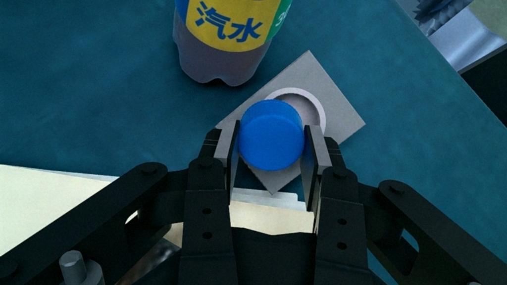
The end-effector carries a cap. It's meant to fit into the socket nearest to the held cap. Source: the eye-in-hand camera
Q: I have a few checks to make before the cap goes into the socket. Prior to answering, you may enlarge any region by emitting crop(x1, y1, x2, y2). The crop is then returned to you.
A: crop(200, 80, 370, 250)
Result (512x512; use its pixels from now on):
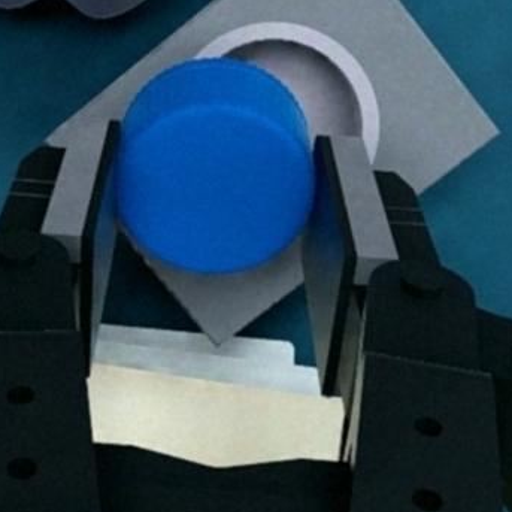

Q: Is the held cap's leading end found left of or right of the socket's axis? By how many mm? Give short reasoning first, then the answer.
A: Leading end at (213, 144), socket at (272, 129)
Gap along the axis ≈ 15.0 mm
Pushed straight in, it lands at (213, 131)
Its miss has a component of 59.1 px left
Scale that way ≈ 5.64 px/mm
Offset = 59.1 / 5.64 = 10.5 mm
Answer: 10.5 mm left

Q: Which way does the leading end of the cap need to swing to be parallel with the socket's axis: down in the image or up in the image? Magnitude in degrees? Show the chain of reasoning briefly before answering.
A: Leading end at (213, 144)
10 mm back along its center line: (214, 173)
If it were straight, that would be at (214, 153)
The difference has a component of 20.7 px down in the image
At about 6.37 px/mm, that's 20.7 / 6.37 = 3.2 mm
Its rear end leans asin(3.2 / 10) = 19° that way, so its leading end points up in the image
Answer: 19° down

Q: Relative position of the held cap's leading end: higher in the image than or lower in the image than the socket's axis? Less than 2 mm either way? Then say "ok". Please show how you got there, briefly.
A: Leading end at (213, 144), socket at (272, 129)
Gap along the axis ≈ 15.0 mm
Pushed straight in, it lands at (213, 131)
Its miss has a component of 2.4 px down in the image
Scale that way ≈ 5.59 px/mm
Offset = 2.4 / 5.59 = 0.4 mm
Answer: ok

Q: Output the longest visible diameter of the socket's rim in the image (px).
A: 181

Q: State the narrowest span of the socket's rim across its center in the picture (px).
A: 176

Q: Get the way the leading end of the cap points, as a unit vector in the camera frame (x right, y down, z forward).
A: [0.04, -0.50, 0.87]

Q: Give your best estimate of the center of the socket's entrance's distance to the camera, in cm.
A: 18.6 cm

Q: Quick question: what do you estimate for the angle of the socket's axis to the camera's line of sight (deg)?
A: 9

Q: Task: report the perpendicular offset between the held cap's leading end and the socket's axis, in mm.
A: 10.5
